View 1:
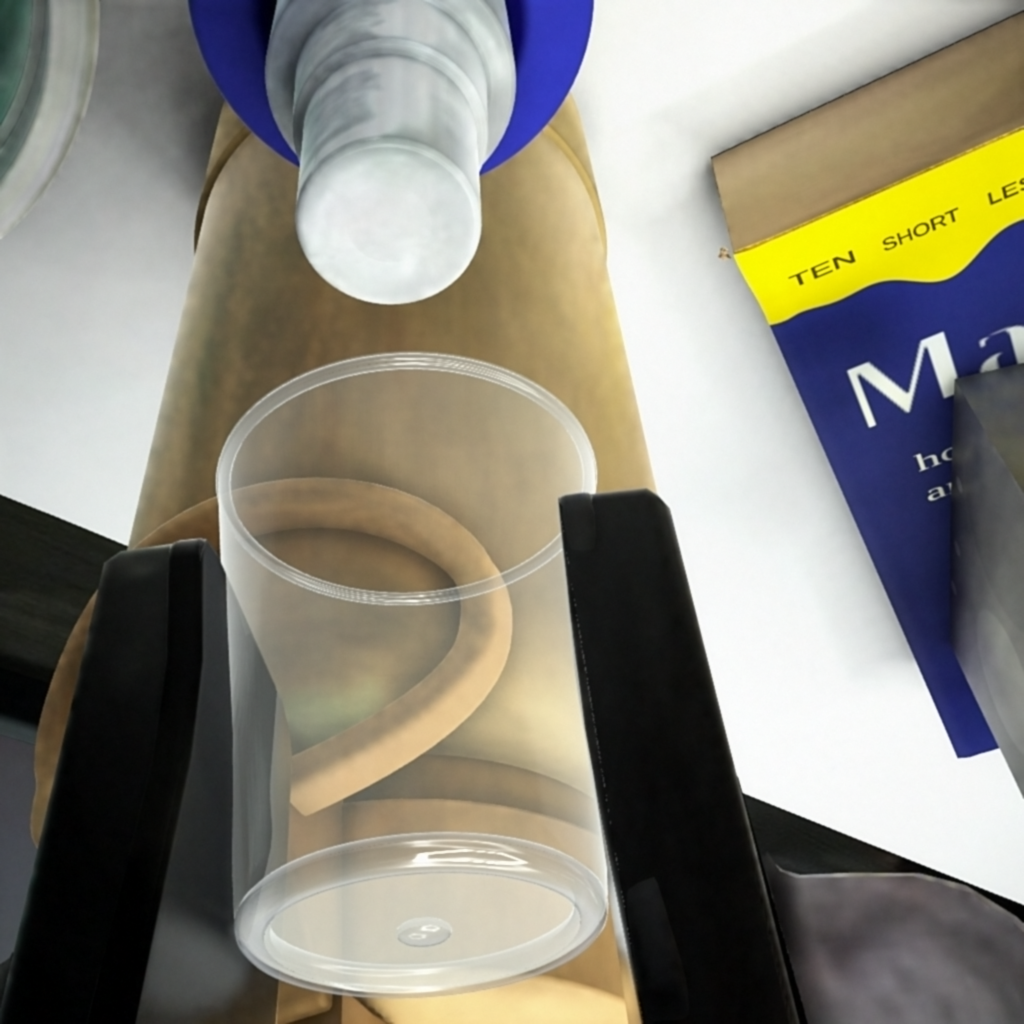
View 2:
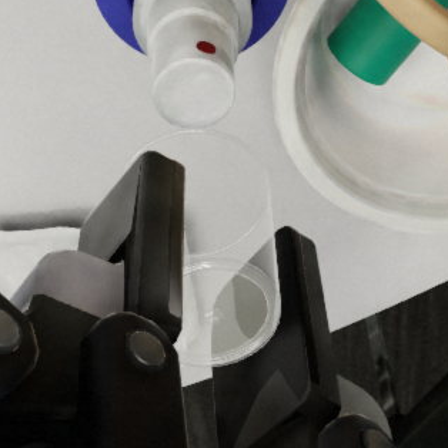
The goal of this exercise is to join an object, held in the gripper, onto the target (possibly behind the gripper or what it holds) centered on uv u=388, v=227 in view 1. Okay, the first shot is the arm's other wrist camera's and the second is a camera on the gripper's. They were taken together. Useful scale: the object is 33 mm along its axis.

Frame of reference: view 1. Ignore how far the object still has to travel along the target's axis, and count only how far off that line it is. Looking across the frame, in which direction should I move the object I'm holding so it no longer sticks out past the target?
To the left.
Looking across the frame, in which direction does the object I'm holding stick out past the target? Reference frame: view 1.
To the right.
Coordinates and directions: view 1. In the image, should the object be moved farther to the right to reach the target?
No
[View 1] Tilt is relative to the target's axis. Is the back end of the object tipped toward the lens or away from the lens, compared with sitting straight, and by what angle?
Away from the lens, 7°
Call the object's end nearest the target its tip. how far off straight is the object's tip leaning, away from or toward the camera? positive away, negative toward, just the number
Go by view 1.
-7°
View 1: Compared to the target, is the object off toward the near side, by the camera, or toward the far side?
Toward the far side, 1 mm.
